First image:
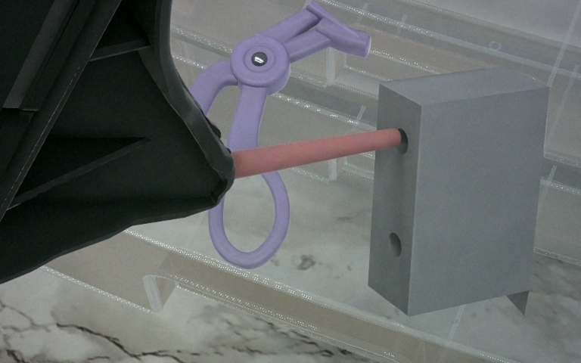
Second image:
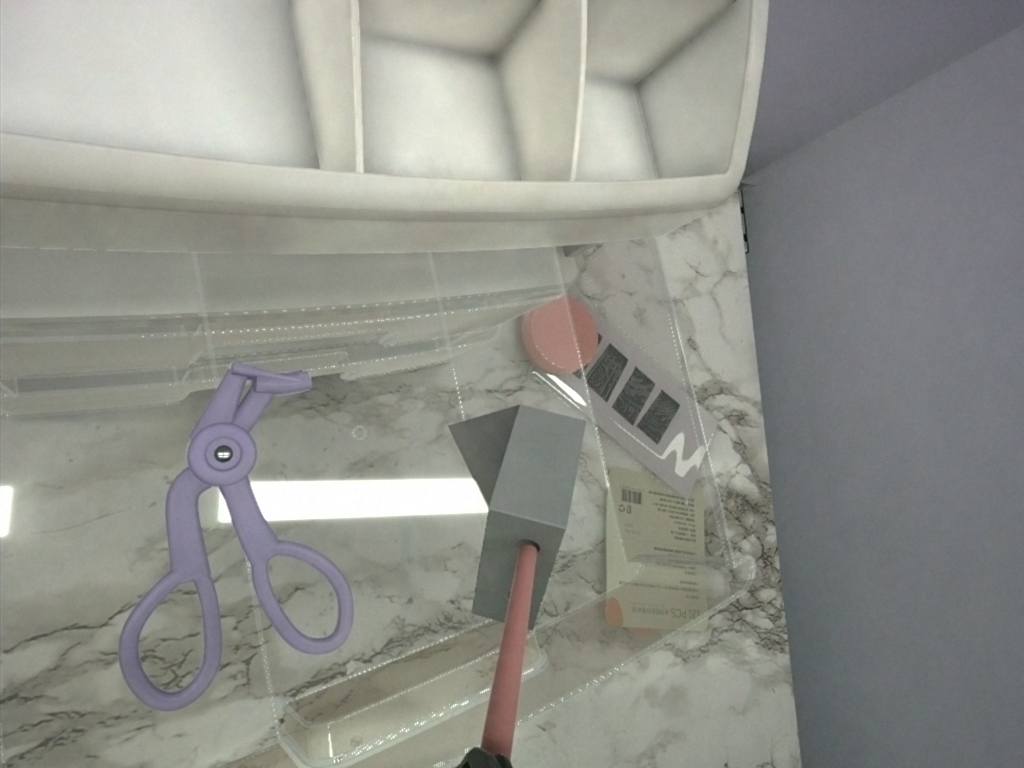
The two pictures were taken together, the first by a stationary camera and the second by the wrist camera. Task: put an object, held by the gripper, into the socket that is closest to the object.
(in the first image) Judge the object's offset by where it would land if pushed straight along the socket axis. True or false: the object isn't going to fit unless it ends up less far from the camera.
False
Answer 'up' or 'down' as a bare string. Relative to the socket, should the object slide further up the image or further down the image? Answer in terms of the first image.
down
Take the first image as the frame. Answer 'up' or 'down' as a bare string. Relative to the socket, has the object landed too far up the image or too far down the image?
up
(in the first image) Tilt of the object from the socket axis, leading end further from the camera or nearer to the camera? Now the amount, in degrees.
Further, 3 deg
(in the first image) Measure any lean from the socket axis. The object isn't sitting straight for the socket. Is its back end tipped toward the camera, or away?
Toward
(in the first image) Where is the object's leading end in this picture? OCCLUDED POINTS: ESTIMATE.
(397, 136)
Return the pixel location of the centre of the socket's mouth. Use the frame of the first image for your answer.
(401, 141)
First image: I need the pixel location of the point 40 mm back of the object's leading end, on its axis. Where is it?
(264, 159)
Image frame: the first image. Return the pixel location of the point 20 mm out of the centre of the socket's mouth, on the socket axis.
(334, 151)
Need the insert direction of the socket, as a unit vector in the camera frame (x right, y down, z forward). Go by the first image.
[0.88, -0.14, 0.45]
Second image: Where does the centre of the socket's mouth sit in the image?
(528, 546)
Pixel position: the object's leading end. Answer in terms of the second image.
(528, 547)
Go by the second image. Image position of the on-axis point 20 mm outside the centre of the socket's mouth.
(512, 614)
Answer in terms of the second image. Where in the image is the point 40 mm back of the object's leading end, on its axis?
(503, 702)
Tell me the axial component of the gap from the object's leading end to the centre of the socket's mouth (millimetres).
1.3 mm
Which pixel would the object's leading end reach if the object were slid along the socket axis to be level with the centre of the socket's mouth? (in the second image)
(529, 543)
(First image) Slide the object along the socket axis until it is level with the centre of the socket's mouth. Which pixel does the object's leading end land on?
(401, 135)
